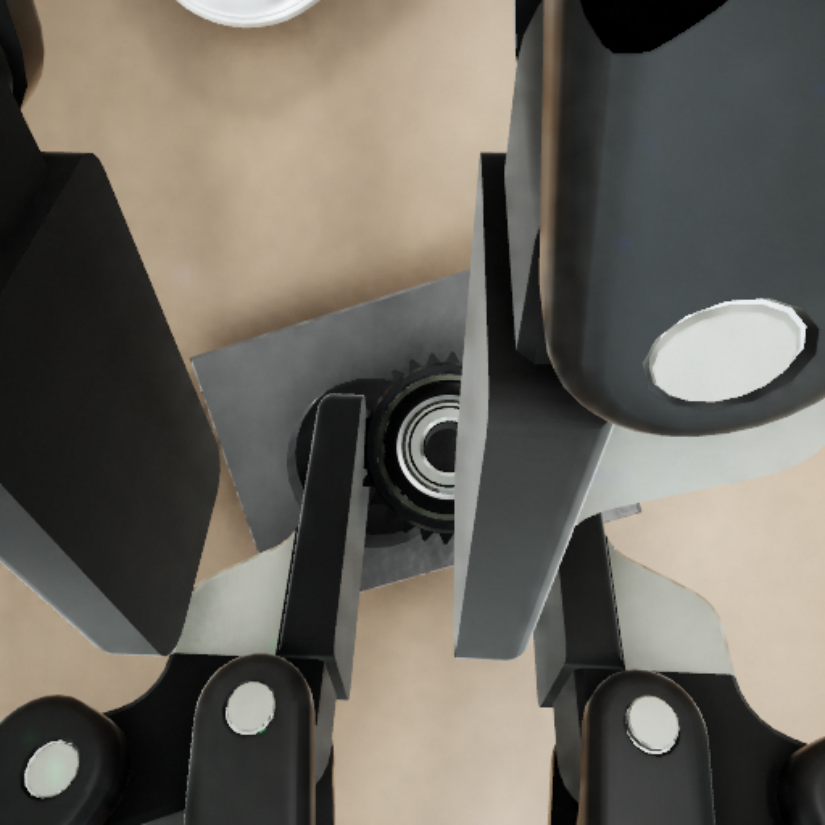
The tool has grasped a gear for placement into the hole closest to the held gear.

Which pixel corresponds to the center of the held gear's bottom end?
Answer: (447, 451)

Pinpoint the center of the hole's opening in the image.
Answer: (372, 464)

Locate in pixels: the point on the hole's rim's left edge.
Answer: (286, 464)

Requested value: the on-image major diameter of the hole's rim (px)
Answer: 172

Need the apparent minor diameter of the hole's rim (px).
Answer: 167

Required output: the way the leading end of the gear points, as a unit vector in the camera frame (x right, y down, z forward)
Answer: [0.03, 0.12, 0.99]

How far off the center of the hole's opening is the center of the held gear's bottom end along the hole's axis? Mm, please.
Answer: Unclear when looking along the axis: about 0 to 8 mm. A side view would settle it.

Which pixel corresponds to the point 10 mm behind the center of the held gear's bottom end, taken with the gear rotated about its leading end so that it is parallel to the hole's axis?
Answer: (448, 463)

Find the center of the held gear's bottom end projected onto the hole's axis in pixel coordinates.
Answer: (370, 470)

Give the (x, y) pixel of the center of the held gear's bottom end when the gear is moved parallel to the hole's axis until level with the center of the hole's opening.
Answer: (446, 446)

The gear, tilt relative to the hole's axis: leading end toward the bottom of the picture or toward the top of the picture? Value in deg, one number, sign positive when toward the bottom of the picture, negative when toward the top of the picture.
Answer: +14

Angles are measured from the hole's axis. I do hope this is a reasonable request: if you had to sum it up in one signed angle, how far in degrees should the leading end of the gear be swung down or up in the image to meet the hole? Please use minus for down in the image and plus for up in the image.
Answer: +14°

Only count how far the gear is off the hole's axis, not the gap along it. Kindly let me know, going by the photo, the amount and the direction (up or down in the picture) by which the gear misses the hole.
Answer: Up, 3 mm

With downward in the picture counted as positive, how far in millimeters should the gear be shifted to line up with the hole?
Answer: +3 mm
